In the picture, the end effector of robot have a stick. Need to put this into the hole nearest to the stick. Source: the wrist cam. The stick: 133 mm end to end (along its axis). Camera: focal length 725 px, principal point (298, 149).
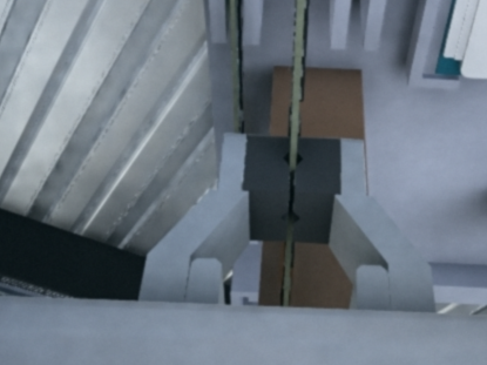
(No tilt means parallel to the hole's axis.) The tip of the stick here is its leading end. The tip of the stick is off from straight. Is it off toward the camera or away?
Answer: toward

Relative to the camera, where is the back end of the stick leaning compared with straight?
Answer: Away from the camera

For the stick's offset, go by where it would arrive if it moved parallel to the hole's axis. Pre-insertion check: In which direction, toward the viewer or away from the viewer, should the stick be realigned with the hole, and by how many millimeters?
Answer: Away from the viewer, 3.7 mm

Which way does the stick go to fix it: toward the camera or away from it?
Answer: Away from the camera, 3.7 mm.

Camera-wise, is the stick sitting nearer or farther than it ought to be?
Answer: nearer
